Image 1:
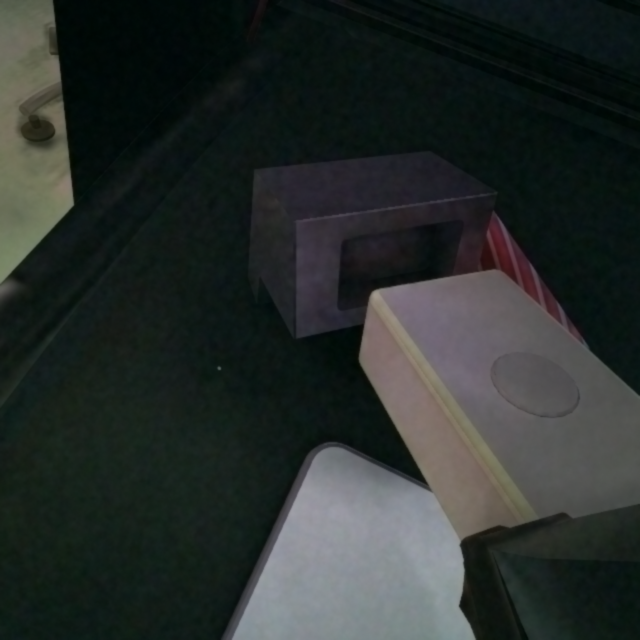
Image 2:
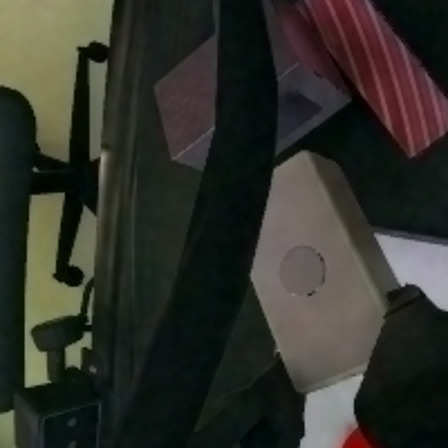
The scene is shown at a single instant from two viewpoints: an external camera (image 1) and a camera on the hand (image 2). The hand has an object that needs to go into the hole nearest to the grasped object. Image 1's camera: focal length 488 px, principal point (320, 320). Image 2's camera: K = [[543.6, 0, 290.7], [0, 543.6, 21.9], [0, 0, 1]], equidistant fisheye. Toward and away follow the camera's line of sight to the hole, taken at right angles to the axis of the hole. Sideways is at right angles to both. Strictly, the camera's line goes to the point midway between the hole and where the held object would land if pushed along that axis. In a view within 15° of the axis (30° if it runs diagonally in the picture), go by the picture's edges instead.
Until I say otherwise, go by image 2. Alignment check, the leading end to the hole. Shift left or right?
right

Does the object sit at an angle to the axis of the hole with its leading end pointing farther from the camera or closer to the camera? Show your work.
If it were straight, the object would be seen about 62° from end-on
It's seen about 67° from end-on
Its back end leans 67 - 62 = 5° farther from the camera, so its leading end points closer to the camera
=> closer

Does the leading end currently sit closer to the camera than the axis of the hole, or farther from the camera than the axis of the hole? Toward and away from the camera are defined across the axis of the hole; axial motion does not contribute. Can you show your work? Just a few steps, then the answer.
Image 2: leading end at (280, 179), hole at (267, 128)
Image 1: leading end at (426, 311), hole at (400, 265)
Let g be the gap along the axis, d the offset away from image 2's camera, and s the offset to the right in image 2
s ≈ -2.6 mm
In image 2 it looks 18.4 mm out along the axis: 0.84 g + 0.55 d = 18.4
In image 1 it looks -3.3 mm across the axis (right is positive): -0.93 d + 0.35 s = -3.3
Solving: g = 20.2 mm, d = 2.6 mm
=> farther
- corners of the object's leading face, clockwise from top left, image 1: (368, 285), (499, 265), (474, 332), (356, 356)
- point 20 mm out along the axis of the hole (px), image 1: (438, 304)
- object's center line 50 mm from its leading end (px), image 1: (560, 484)
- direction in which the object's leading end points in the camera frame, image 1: [-0.33, -0.63, 0.70]
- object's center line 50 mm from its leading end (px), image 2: (336, 312)
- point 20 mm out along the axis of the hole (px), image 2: (285, 173)
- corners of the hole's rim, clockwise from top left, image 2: (208, 147), (288, 86), (324, 108), (248, 163)
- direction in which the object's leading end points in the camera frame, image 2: [-0.35, -0.70, 0.62]
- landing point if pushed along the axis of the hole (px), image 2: (262, 134)
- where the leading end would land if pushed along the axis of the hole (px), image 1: (388, 271)

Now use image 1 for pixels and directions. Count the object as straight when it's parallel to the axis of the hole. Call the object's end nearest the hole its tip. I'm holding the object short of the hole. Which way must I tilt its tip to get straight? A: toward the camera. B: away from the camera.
B

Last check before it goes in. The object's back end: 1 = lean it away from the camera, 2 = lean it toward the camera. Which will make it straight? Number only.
2

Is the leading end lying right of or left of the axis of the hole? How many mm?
left, 3.4 mm

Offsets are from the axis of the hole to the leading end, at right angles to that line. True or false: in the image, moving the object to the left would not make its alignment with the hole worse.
False
